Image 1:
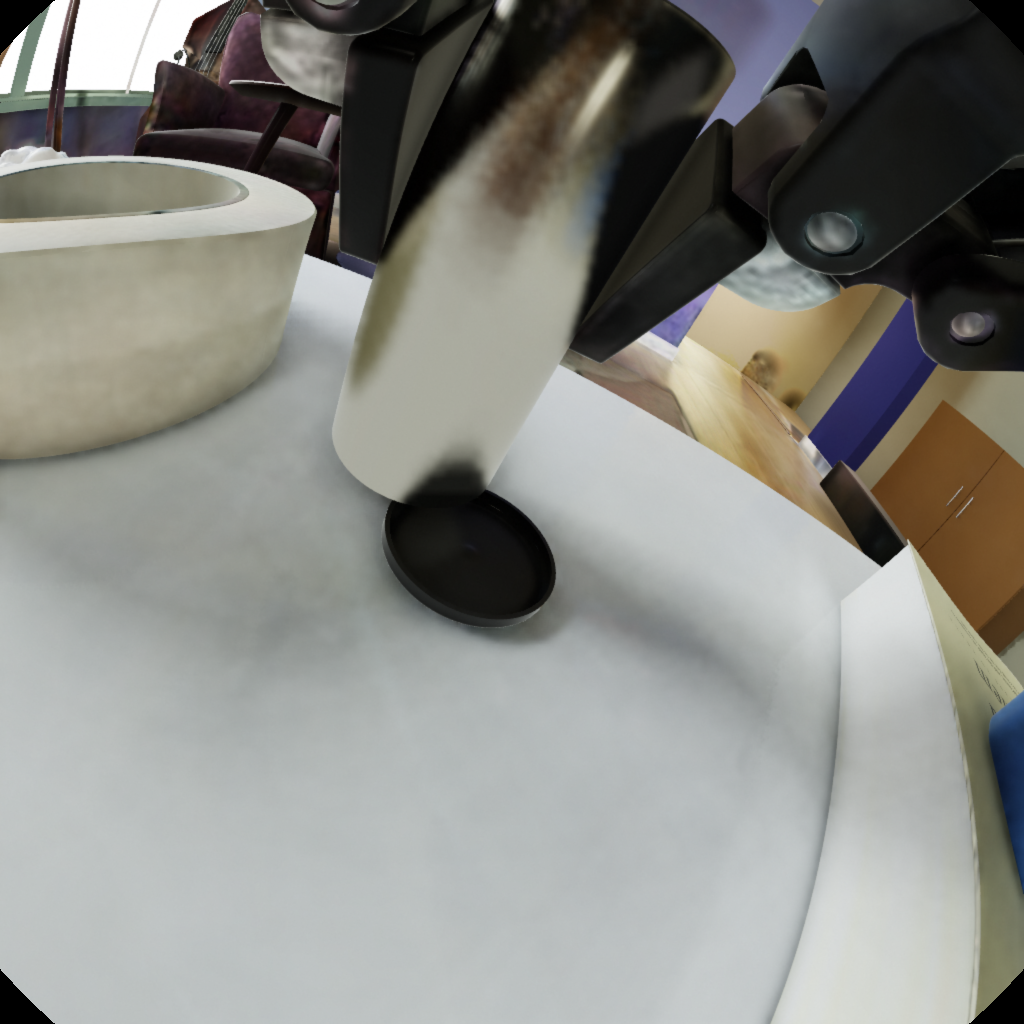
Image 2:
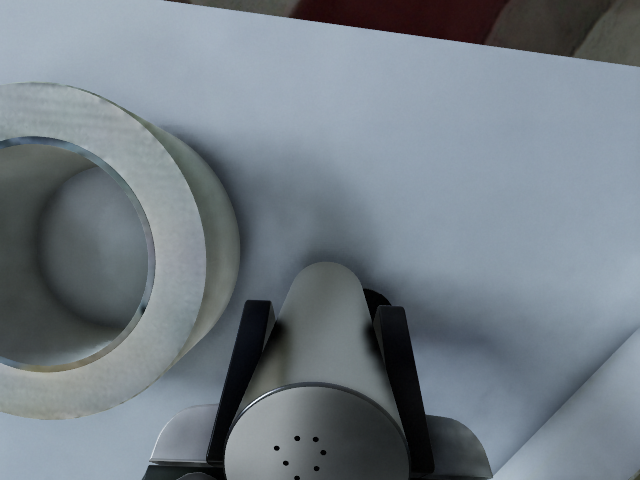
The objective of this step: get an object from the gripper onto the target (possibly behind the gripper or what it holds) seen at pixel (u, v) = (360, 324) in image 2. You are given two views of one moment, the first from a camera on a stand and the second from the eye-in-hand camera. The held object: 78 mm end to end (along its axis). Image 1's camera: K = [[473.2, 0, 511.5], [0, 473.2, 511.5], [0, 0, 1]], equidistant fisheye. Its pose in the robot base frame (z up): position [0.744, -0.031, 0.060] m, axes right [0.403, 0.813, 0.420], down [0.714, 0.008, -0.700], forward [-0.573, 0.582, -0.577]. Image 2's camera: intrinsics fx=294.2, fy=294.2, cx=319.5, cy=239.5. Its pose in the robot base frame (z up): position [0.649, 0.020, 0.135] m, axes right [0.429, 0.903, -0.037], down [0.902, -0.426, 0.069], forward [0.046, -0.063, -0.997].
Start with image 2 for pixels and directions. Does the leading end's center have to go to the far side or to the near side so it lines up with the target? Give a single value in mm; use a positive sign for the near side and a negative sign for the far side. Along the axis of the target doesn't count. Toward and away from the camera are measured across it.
-15.8
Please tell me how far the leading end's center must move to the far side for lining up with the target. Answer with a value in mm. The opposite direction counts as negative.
15.8
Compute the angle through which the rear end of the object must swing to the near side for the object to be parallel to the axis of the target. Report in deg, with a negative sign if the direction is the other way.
6
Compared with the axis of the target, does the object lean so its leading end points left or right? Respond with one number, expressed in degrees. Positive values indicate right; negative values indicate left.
1
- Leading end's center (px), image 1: x=415, y=442
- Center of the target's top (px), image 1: x=474, y=541
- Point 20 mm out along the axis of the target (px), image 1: x=523, y=454
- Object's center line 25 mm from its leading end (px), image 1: x=463, y=328
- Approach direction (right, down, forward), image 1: [-0.42, 0.70, 0.58]
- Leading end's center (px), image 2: x=326, y=297
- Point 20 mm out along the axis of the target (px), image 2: x=365, y=343
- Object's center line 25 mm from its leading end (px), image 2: x=324, y=324
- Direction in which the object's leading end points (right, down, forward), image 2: [0.04, -0.17, 0.98]
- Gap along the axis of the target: 6.4 mm
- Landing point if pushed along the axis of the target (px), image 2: x=326, y=293
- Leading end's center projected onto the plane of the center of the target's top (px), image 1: x=405, y=468
